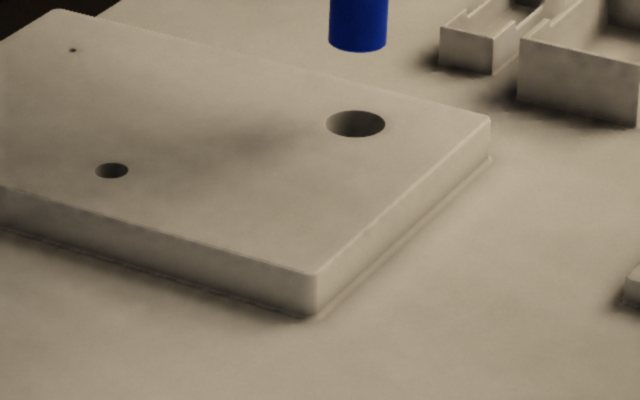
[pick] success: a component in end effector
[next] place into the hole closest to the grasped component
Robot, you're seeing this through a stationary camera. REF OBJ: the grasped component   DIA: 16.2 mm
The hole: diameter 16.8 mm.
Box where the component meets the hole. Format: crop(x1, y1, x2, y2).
crop(260, 0, 450, 190)
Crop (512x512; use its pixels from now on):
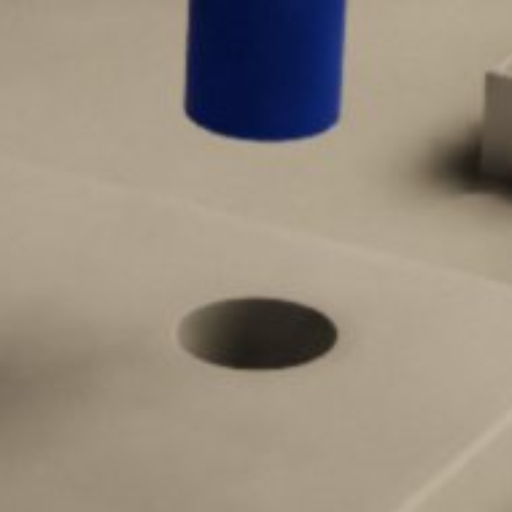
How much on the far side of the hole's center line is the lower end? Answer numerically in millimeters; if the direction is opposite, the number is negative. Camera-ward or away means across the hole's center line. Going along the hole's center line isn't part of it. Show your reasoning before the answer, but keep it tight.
Lower end at [261, 115], hole at [256, 332]
Gap along the axis ≈ 23.8 mm
Pushed straight in, it lands at [257, 321]
Its miss has a component of 11.2 px away from the camera
Scale that way ≈ 4.26 px/mm
Offset = 11.2 / 4.26 = 2.6 mm
Answer: 2.6
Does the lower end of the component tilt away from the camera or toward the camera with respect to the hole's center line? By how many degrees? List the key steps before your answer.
Lower end at [261, 115]
10 mm back along its center line: [266, 24]
If it were straight, that would be at [263, 26]
The difference has a component of 2.6 px away from the camera
At about 3.96 px/mm, that's 2.6 / 3.96 = 0.7 mm
Its top leans asin(0.7 / 10) = 4° that way, so its lower end points toward the camera
Answer: 4 degrees toward
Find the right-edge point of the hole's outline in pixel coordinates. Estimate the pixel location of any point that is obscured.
[336, 334]
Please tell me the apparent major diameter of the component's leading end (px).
156
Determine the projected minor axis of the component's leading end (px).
56
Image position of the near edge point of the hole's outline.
[255, 369]
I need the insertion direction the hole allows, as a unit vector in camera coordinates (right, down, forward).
[-0.01, 0.88, 0.47]
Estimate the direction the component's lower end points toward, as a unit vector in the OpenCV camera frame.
[-0.04, 0.91, 0.42]
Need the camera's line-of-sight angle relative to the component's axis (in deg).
69
